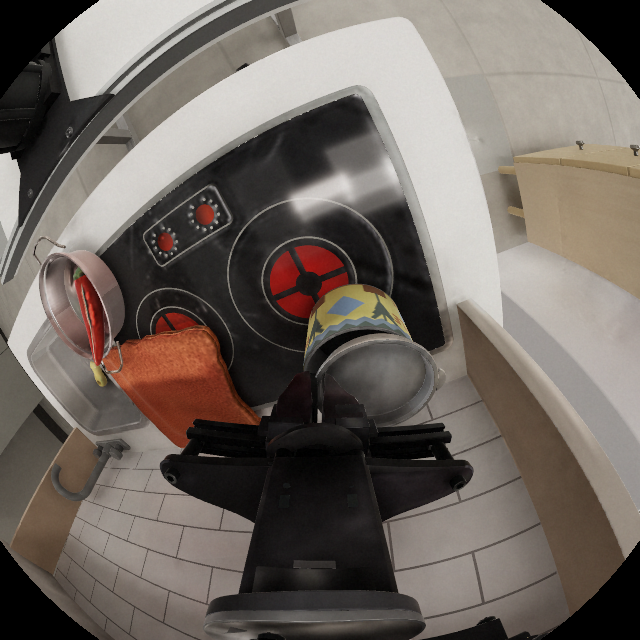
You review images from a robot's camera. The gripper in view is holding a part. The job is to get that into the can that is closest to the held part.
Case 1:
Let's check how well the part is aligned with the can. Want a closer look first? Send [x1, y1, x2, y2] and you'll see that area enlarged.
[290, 260, 510, 480]
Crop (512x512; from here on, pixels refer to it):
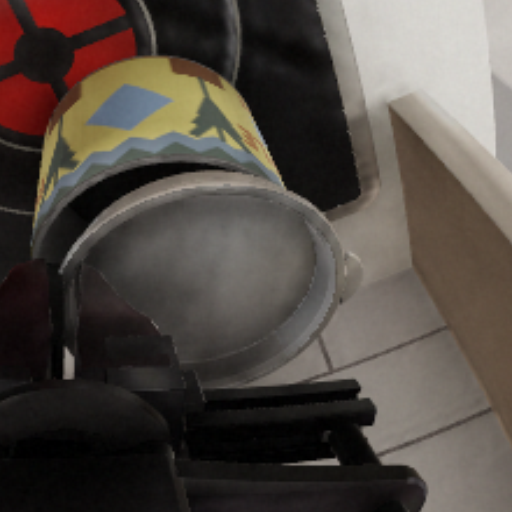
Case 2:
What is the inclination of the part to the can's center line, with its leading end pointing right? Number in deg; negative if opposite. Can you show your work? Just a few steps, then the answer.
Leading end at x=196, y=277
10 mm back along its center line: x=203, y=308
If it were straight, that would be at x=202, y=308
The difference has a component of 0.7 px right
At about 4.65 px/mm, that's 0.7 / 4.65 = 0.2 mm
Its tail end leans asin(0.2 / 10) = 1° that way, so its leading end points left
Answer: -1
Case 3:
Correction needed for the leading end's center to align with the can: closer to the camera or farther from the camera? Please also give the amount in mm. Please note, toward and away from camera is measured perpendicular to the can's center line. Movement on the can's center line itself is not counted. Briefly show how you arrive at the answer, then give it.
Leading end at x=196, y=277, can at x=168, y=273
Gap along the axis ≈ 0.6 mm
Pushed straight in, it lands at x=196, y=275
Its miss has a component of 7.3 px farther from the camera
Scale that way ≈ 3.21 px/mm
Offset = 7.3 / 3.21 = 2.3 mm
Answer: 2.3 mm closer
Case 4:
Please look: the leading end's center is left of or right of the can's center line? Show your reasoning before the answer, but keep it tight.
Leading end at x=196, y=277, can at x=168, y=273
Gap along the axis ≈ 0.6 mm
Pushed straight in, it lands at x=196, y=275
Its miss has a component of 27.1 px right
Scale that way ≈ 4.41 px/mm
Offset = 27.1 / 4.41 = 6.1 mm
Answer: Right
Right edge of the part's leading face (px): x=319, y=251
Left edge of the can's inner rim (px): x=41, y=293
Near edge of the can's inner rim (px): x=147, y=165
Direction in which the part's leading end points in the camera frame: [0.01, -0.50, 0.87]
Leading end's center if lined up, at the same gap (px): x=169, y=274
